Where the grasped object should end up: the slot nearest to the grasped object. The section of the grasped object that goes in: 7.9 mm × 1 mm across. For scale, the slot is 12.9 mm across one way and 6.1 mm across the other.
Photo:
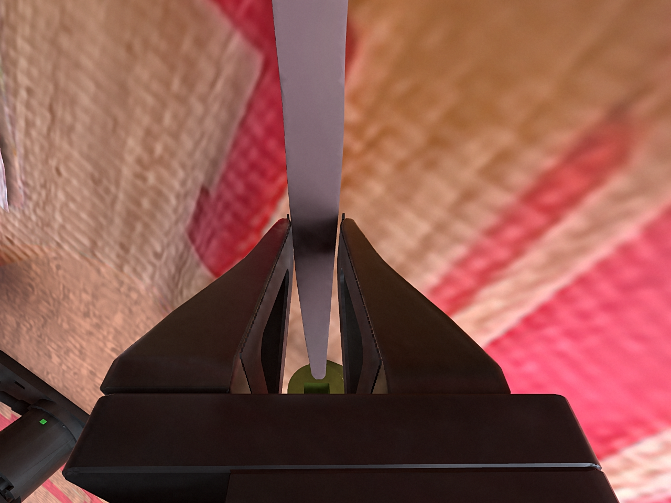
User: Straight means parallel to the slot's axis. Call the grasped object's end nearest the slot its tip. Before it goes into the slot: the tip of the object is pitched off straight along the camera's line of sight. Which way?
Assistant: Toward the lens
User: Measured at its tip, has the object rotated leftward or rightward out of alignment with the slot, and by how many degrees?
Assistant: Rightward, 4°
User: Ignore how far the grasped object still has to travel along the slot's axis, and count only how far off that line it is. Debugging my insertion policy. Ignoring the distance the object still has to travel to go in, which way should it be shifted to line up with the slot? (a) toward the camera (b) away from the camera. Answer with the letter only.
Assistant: a
